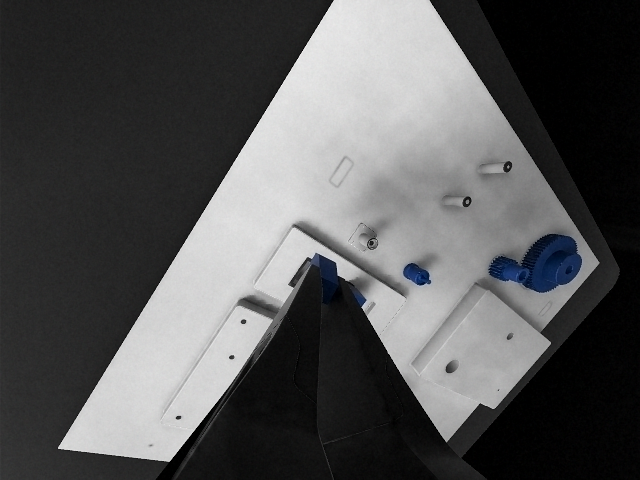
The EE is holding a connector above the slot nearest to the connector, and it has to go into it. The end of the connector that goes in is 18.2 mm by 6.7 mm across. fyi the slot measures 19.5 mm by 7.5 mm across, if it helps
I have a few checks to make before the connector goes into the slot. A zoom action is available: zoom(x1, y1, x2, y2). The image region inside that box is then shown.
zoom(210, 170, 350, 310)
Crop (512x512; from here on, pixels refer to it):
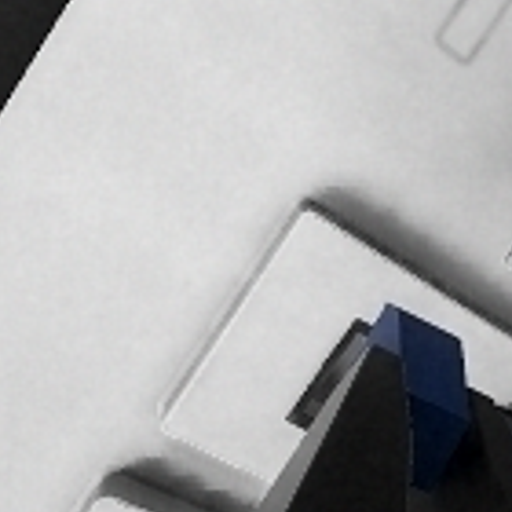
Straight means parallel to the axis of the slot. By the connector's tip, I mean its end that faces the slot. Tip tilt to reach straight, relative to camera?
4° toward the camera.
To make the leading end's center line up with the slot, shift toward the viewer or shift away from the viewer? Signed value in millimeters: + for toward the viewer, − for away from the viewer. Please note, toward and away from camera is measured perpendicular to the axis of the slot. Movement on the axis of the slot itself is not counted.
-15.8
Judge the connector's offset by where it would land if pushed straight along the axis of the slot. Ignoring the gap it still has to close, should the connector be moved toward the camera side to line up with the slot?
No
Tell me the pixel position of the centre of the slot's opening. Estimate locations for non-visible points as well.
[345, 381]
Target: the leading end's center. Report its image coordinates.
[376, 365]
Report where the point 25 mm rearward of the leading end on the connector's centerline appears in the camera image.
[415, 440]
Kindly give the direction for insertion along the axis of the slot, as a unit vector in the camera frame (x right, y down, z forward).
[-0.23, -0.26, 0.94]
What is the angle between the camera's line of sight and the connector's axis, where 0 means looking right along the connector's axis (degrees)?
22°
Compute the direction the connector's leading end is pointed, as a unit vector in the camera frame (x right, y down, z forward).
[-0.21, -0.19, 0.96]
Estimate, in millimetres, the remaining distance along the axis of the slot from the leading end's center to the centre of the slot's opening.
30.5 mm
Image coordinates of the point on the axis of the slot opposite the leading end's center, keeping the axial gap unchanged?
[377, 467]
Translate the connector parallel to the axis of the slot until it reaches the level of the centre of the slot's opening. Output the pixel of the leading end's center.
[344, 298]
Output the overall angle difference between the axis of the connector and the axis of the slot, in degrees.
4°
